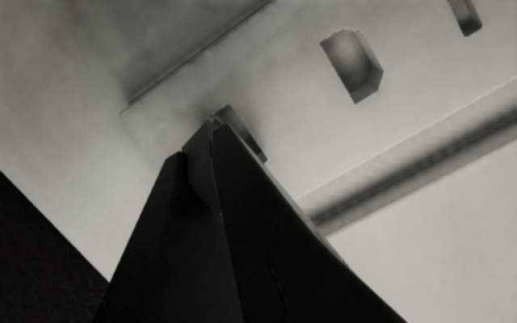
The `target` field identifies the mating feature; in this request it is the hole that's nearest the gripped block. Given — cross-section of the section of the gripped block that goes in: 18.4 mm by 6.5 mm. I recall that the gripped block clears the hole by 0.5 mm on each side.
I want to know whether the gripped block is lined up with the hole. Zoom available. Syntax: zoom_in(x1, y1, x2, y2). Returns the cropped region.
zoom_in(170, 70, 330, 230)
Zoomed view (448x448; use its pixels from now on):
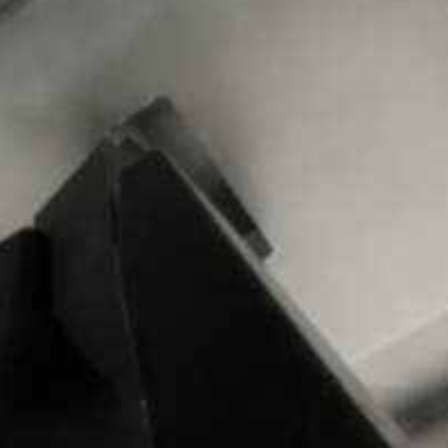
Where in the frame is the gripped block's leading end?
(176, 221)
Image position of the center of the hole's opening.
(190, 194)
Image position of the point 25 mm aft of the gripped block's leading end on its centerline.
(126, 319)
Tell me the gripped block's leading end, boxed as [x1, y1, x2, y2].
[86, 135, 265, 303]
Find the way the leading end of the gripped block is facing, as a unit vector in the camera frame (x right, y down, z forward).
[0.09, -0.33, 0.94]
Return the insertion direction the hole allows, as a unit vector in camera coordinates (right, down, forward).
[0.06, -0.37, 0.93]
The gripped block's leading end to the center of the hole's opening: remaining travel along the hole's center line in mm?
1.8 mm
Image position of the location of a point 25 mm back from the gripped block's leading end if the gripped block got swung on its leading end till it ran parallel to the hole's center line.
(135, 332)
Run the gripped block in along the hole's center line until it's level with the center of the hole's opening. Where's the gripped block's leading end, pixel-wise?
(178, 215)
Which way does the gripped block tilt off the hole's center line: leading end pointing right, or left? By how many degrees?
right, 2°
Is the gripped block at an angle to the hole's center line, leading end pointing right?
yes
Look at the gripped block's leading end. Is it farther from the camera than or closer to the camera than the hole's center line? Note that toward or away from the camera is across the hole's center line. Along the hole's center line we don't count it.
farther
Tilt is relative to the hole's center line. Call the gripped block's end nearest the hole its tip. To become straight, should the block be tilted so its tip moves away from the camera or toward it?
It should be tilted so its tip moves toward the camera.
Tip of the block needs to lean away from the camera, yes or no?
No
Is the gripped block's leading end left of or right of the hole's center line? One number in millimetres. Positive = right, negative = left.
-0.4
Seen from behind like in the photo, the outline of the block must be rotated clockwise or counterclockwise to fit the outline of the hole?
clockwise
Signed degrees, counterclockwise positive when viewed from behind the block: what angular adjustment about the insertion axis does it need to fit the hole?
-13
